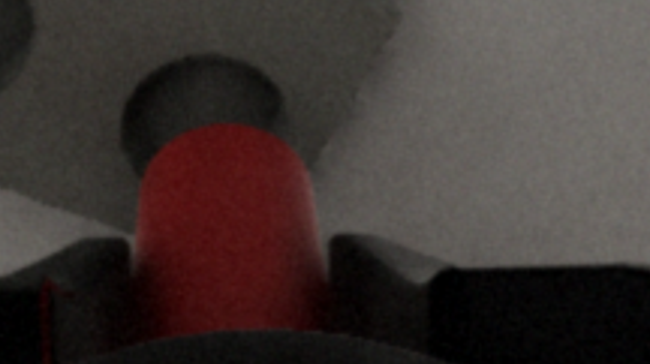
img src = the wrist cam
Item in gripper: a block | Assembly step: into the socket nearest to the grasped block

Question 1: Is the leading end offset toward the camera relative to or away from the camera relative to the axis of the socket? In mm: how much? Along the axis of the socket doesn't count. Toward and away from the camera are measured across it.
Away, 4.3 mm
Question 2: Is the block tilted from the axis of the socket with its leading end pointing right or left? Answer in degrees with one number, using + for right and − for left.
3.7
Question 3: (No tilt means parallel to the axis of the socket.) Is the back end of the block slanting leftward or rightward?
It slants leftward.
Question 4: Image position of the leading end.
[226, 196]
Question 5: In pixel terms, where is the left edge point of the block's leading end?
[140, 205]
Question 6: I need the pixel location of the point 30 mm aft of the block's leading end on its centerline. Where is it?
[230, 320]
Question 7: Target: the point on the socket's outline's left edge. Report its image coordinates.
[121, 142]
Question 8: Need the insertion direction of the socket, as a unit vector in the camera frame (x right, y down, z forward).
[-0.10, -0.41, 0.91]
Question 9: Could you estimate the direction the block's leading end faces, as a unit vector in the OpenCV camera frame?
[-0.03, -0.42, 0.91]
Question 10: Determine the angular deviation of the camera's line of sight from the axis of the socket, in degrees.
29.8 degrees
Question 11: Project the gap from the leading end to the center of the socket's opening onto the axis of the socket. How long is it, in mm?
14.5 mm
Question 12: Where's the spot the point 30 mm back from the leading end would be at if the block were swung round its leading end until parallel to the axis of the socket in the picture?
[244, 316]
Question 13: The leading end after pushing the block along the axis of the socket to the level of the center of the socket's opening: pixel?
[219, 150]
